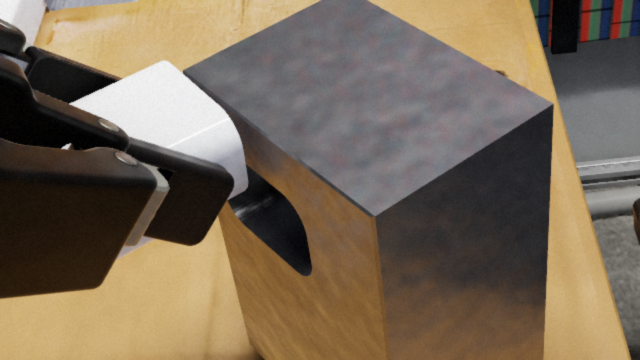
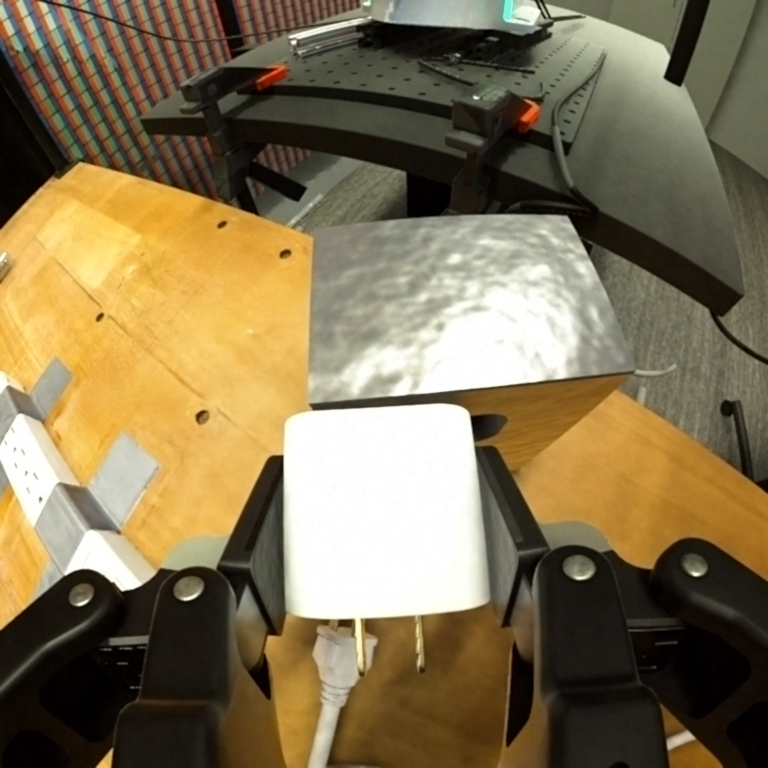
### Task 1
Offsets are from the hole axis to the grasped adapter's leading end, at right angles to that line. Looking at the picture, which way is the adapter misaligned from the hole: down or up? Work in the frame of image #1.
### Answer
Up
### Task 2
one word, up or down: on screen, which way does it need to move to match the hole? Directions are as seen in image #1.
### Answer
down
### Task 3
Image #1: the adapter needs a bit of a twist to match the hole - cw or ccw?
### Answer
ccw
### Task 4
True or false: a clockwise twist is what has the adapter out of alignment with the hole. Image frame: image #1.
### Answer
True
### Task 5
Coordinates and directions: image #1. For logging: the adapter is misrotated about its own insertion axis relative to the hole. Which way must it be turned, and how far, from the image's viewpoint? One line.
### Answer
counterclockwise 2.7 degrees
